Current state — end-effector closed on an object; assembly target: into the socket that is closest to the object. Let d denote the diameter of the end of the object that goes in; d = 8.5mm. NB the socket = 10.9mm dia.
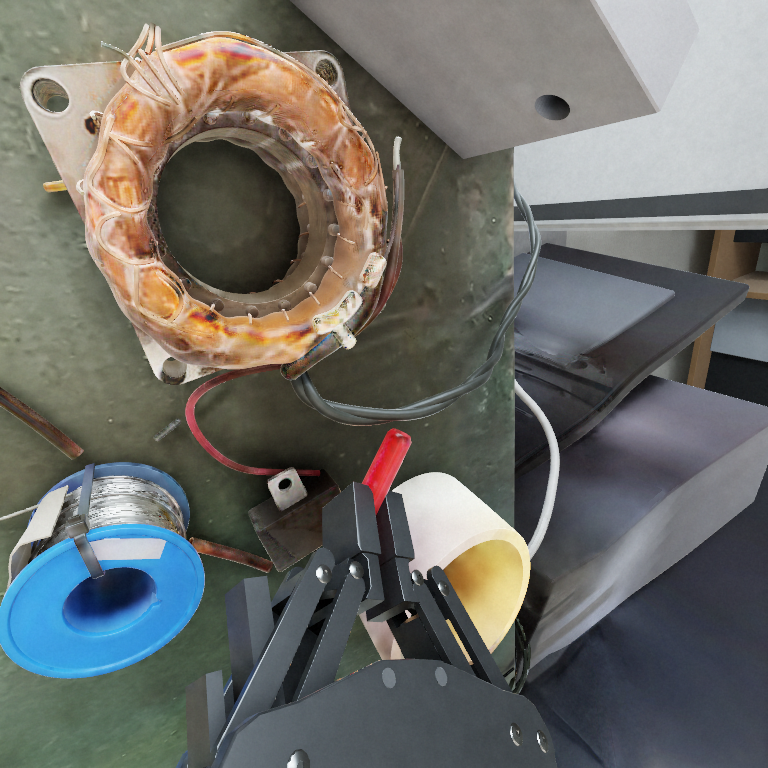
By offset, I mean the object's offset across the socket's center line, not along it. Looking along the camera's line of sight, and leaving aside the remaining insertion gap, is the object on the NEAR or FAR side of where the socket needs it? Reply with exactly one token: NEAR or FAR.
NEAR
